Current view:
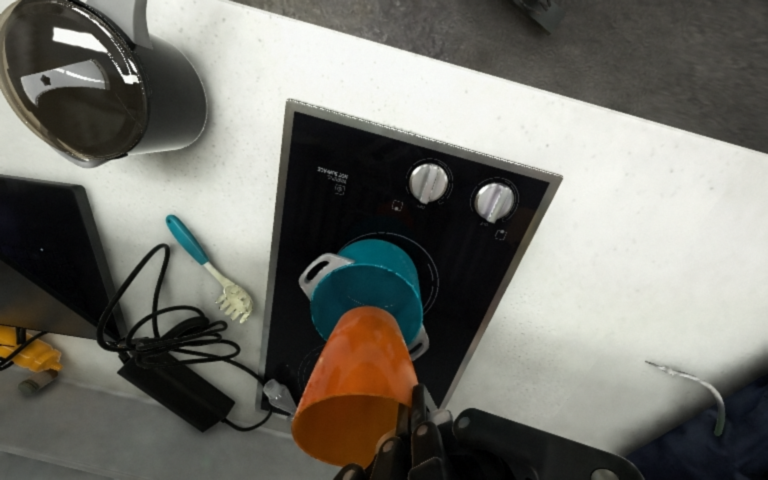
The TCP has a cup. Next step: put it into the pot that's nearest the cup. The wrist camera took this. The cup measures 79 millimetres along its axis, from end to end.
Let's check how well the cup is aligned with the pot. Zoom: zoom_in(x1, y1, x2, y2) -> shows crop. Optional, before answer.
zoom_in(250, 150, 580, 480)
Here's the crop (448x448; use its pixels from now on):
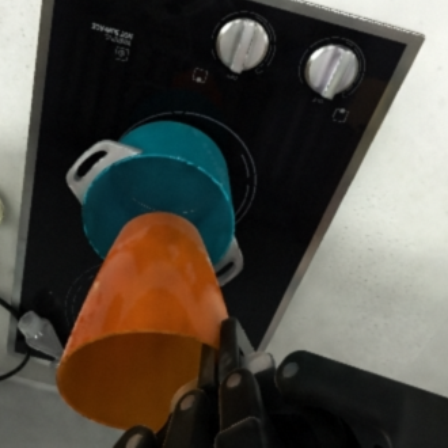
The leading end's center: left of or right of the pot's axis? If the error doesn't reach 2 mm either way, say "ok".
right
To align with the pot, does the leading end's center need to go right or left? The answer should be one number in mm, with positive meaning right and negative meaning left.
-5
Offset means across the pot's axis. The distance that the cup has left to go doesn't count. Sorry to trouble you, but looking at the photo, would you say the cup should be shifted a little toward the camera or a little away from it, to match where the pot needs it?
away
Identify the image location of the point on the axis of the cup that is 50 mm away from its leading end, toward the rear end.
(154,321)
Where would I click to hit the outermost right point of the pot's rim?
(230,239)
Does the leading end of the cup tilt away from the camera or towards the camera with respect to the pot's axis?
towards
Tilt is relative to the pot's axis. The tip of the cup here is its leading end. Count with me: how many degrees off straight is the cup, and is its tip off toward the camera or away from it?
6 degrees, toward the camera.
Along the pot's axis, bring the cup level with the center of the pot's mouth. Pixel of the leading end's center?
(168,203)
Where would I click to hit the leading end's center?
(160,242)
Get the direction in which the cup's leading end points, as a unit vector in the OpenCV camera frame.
[0.00, -0.47, 0.88]
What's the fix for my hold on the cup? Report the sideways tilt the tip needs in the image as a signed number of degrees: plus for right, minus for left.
6°
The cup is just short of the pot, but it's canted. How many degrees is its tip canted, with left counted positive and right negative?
+6°
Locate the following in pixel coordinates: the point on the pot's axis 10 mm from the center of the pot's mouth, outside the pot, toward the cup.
(155,232)
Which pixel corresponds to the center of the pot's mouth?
(157,223)
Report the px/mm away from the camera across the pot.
1.1
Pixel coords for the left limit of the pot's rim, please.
(83,207)
